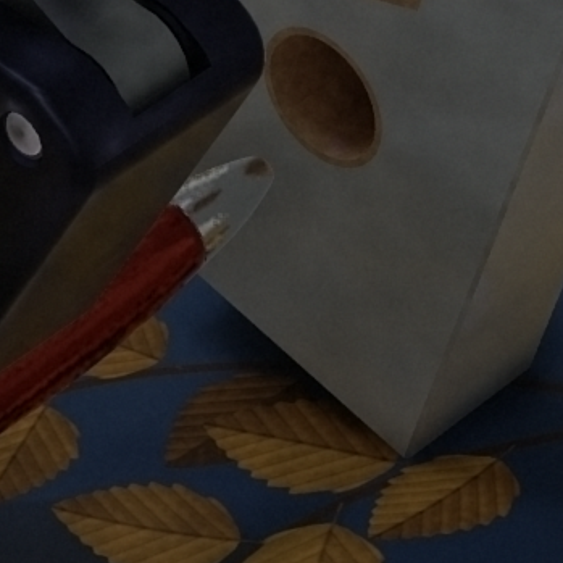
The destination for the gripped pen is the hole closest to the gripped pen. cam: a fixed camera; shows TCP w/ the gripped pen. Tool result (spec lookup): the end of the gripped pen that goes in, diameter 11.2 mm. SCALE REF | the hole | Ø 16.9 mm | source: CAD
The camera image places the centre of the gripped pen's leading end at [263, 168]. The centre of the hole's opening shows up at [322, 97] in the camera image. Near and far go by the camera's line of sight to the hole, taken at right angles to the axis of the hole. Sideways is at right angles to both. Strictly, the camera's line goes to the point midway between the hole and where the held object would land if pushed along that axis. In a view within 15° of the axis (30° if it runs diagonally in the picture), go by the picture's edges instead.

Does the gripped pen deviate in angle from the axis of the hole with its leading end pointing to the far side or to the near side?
near side
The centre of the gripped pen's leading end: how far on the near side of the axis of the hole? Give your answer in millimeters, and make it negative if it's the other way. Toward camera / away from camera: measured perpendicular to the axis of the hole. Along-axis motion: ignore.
-3.5
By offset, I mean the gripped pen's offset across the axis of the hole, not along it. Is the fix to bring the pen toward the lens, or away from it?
Toward the lens, 3.5 mm.
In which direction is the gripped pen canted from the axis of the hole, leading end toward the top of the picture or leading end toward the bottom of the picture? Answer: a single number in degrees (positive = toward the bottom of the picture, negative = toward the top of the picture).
-2
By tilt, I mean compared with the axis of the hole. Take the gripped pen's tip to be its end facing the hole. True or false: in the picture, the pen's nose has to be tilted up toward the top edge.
False
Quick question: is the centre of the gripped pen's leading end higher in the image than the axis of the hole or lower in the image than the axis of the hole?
lower
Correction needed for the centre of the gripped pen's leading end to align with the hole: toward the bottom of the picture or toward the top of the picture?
up
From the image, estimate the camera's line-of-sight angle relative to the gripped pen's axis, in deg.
59°
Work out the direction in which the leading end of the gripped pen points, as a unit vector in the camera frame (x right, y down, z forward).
[0.69, -0.52, 0.50]
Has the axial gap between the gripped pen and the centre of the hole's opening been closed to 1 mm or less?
no
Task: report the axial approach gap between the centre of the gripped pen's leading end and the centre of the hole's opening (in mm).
10.4 mm
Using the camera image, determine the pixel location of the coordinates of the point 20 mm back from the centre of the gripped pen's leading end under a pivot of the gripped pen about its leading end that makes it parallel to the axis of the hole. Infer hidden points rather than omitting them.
[148, 246]
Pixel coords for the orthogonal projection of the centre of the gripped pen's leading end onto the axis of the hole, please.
[263, 137]
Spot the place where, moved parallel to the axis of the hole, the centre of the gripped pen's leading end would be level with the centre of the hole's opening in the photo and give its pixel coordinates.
[322, 128]
